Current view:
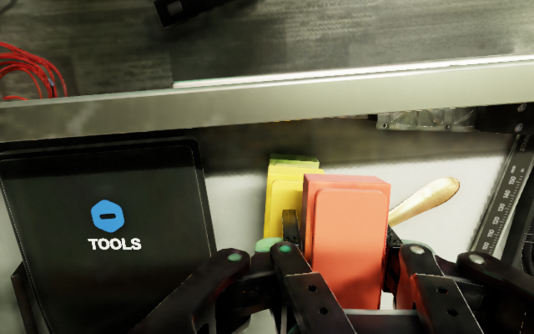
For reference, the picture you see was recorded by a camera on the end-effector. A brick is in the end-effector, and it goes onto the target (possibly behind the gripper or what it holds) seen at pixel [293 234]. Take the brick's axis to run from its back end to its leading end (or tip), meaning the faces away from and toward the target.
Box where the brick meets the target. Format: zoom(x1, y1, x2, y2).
zoom(230, 50, 500, 320)
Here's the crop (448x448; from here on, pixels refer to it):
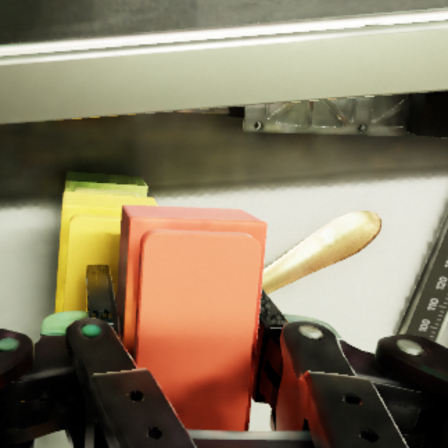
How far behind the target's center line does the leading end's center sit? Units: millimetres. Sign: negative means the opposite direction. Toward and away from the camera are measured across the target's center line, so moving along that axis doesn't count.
-3
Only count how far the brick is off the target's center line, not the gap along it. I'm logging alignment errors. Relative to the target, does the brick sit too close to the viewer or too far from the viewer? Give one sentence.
It sits too close to the viewer.
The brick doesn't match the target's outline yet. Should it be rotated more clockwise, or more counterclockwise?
It should be rotated more clockwise.
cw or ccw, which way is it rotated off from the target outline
ccw
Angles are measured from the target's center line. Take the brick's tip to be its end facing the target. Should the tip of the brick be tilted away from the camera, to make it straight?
No
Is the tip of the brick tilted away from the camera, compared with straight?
Yes
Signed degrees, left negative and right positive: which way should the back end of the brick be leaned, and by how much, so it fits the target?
-2°
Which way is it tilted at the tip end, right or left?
left
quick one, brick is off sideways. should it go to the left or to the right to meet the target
to the left
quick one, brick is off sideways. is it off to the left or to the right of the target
to the right
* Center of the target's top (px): (104, 306)
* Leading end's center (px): (174, 321)
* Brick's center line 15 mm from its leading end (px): (185, 343)
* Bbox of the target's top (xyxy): [56, 215, 156, 391]
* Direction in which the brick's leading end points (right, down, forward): [0.01, -0.14, 0.99]
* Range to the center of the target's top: 18.1 cm
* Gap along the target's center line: 25 mm
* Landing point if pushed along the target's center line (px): (160, 285)
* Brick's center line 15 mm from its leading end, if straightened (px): (184, 348)
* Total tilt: 5°
